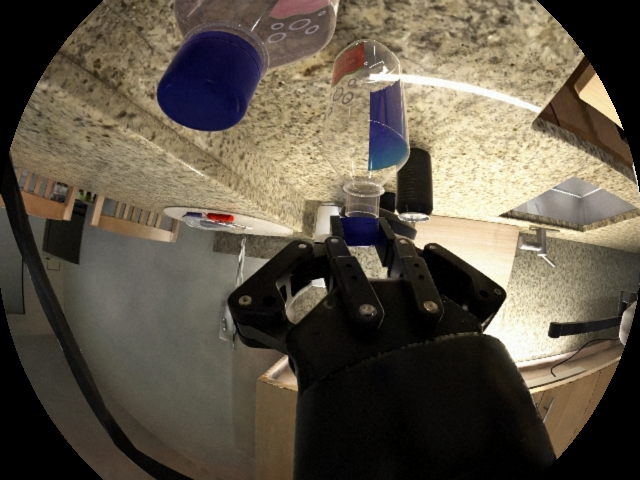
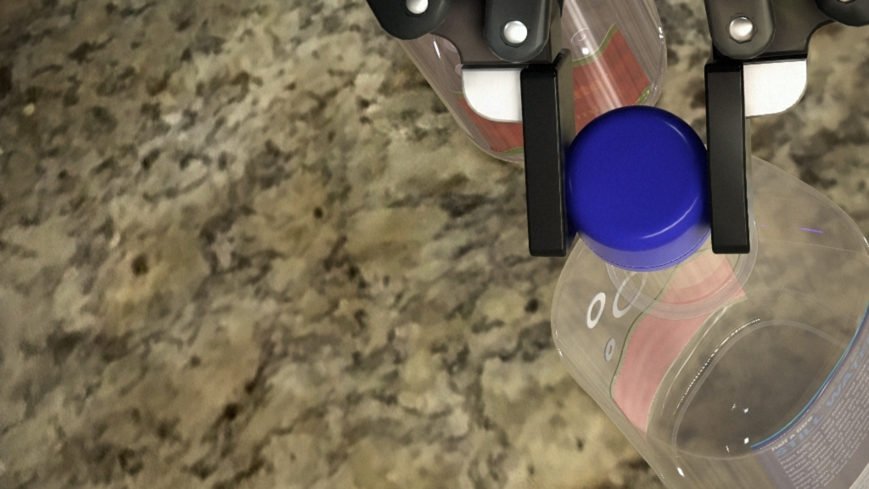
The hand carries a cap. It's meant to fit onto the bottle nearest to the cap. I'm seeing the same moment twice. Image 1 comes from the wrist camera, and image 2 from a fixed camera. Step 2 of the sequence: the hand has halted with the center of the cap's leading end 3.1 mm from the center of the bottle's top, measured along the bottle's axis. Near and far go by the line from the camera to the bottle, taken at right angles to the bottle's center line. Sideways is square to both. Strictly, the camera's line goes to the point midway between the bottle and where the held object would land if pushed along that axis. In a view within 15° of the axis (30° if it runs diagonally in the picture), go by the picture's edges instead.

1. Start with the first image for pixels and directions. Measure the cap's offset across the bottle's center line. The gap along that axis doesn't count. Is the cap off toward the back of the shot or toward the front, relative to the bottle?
Toward the front

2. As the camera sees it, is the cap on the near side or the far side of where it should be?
the near side

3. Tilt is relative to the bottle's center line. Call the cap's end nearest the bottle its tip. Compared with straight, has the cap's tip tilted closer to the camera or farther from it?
Closer to the camera.

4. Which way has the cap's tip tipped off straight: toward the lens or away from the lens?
Toward the lens, by 7°.

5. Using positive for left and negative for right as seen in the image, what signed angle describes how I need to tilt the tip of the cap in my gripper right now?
-4°

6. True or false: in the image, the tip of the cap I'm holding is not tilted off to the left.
False

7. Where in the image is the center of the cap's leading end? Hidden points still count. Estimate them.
[358, 219]

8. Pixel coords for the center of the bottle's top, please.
[361, 215]

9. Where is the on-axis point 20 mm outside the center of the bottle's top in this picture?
[359, 242]

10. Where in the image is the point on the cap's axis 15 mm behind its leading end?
[358, 239]

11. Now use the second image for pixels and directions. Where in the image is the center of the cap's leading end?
[645, 198]

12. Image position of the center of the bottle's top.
[660, 211]

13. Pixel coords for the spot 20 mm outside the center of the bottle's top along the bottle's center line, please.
[640, 175]

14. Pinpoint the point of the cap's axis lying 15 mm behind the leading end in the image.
[636, 180]

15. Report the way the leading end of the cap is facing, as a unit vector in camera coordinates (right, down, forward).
[0.20, 0.22, 0.95]

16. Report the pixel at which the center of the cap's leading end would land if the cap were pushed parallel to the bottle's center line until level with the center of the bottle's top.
[648, 204]

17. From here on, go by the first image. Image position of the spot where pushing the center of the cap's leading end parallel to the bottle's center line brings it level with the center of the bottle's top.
[358, 215]

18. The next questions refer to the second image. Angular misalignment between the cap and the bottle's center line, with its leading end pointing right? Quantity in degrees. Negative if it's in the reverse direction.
-1
